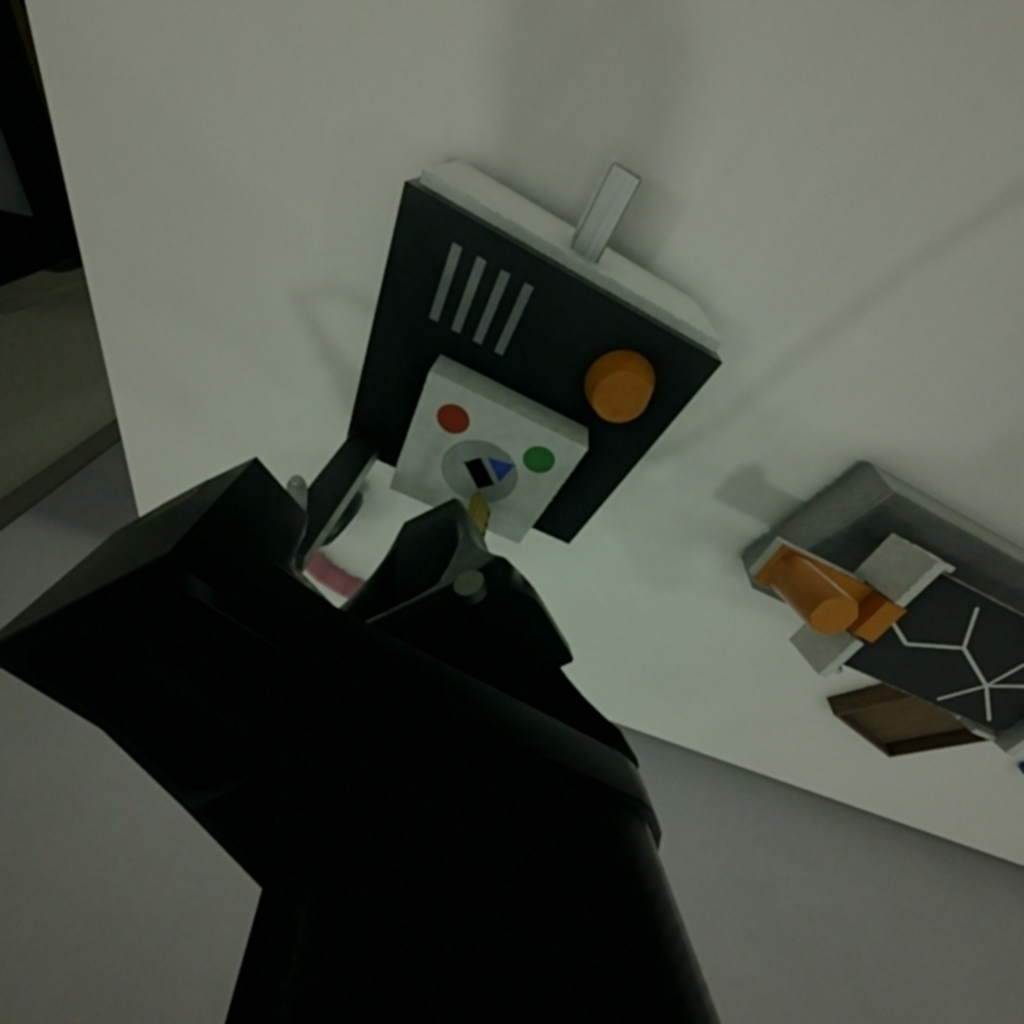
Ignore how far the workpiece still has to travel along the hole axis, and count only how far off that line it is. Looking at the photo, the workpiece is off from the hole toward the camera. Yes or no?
No
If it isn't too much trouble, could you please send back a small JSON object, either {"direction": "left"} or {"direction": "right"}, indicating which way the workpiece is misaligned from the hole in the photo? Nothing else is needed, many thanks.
{"direction": "right"}
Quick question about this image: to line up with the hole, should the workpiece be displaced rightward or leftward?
It should be displaced leftward.
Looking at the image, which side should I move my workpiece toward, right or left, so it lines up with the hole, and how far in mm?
Left, 4.1 mm
